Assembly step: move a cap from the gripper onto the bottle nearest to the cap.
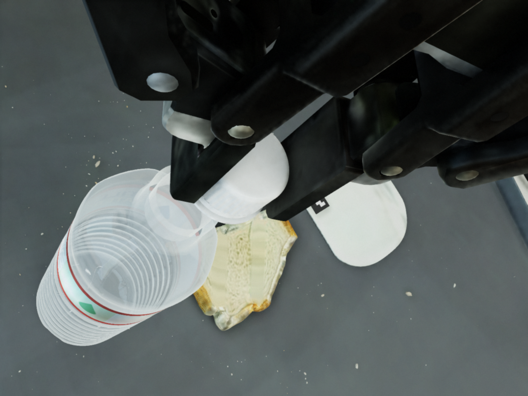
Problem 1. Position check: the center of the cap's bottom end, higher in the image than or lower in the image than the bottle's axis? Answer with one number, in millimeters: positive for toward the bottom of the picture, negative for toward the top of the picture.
4

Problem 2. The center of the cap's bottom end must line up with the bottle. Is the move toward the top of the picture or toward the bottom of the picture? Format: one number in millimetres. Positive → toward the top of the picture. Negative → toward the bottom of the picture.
4

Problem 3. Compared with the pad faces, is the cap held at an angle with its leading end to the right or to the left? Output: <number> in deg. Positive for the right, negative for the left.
0

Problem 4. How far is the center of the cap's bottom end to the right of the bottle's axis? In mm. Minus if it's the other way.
2

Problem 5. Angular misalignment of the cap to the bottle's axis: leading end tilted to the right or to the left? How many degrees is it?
left, 1°
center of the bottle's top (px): (187, 199)
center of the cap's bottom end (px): (225, 181)
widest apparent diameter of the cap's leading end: 92 px
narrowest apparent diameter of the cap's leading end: 74 px
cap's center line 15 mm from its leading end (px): (249, 160)
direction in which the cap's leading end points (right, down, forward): [-0.50, 0.36, 0.79]
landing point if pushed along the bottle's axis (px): (191, 211)
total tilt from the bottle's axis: 2°
